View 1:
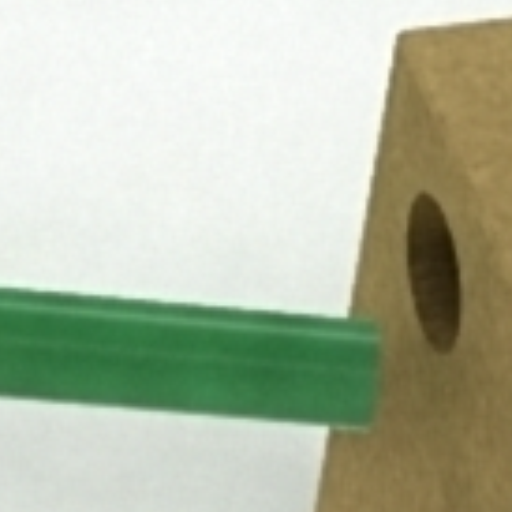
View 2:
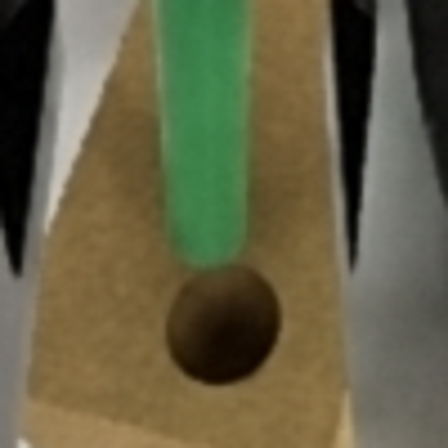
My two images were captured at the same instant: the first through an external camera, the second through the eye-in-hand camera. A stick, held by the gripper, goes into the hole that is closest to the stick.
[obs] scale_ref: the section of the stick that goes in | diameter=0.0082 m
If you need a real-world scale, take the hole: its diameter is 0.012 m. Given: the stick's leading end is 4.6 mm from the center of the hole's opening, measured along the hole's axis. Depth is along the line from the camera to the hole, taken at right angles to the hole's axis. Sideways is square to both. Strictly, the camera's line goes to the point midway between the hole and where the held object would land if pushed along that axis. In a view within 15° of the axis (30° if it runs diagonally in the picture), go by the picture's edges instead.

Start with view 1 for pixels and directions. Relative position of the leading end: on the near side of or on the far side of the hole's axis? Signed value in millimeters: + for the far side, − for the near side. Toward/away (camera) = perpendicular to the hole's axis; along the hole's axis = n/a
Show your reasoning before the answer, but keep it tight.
View 1: leading end at (372, 375), hole at (433, 273)
View 2: leading end at (206, 226), hole at (222, 323)
Let g be the gap along the axis, d the offset away from view 1's camera, and s the offset downward in view 1
s ≈ 6.7 mm
In view 1 it looks 5.5 mm out along the axis: 0.95 g + 0.31 d = 5.5
In view 2 it looks 3.1 mm across the axis (right is positive): 1.0 d - 0.06 s = 3.1
Solving: g = 4.6 mm, d = 3.5 mm
Final answer: 3.5

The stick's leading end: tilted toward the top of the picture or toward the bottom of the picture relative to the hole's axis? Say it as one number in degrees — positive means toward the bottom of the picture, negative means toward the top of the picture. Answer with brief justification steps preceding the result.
Leading end at (372, 375)
20 mm back along its center line: (99, 352)
If it were straight, that would be at (107, 413)
The difference has a component of 60.5 px toward the top of the picture
At about 14.02 px/mm, that's 60.5 / 14.02 = 4.3 mm
Its tail end leans asin(4.3 / 20) = 12° that way, so its leading end points toward the bottom of the picture
Final answer: 12

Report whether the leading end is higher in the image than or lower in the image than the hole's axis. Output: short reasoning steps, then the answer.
Leading end at (372, 375), hole at (433, 273)
Gap along the axis ≈ 4.6 mm
Pushed straight in, it lands at (432, 366)
Its miss has a component of 92.1 px toward the bottom of the picture
Scale that way ≈ 13.83 px/mm
Offset = 92.1 / 13.83 = 6.7 mm
Final answer: Lower

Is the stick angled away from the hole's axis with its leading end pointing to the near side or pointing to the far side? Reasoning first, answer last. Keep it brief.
If it were straight, the stick would be seen about 73° from end-on
It's seen about 84° from end-on
Its tail end leans 84 - 73 = 11° to the far side, so its leading end points to the near side
Final answer: Near side
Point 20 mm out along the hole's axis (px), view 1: (168, 309)
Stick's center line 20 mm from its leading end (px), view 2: (205, 132)
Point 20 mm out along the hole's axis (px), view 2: (165, 217)
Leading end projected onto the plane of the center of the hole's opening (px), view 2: (218, 250)
